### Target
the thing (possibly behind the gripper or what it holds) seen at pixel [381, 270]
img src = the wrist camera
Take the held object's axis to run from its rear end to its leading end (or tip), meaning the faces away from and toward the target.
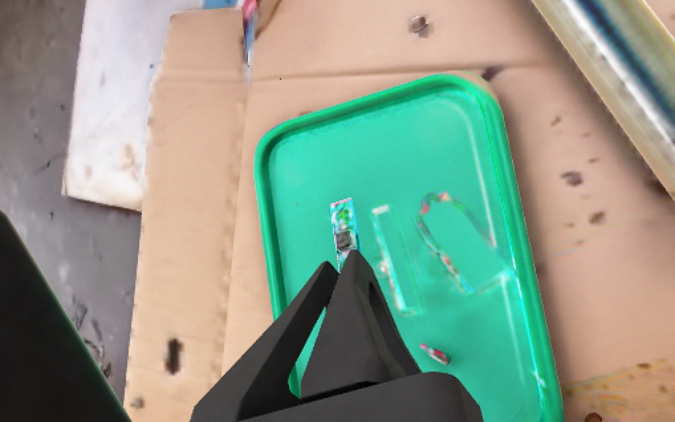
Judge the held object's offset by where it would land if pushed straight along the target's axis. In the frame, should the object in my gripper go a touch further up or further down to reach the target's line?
down
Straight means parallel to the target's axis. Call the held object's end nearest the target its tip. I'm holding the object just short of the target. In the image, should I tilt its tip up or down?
Up
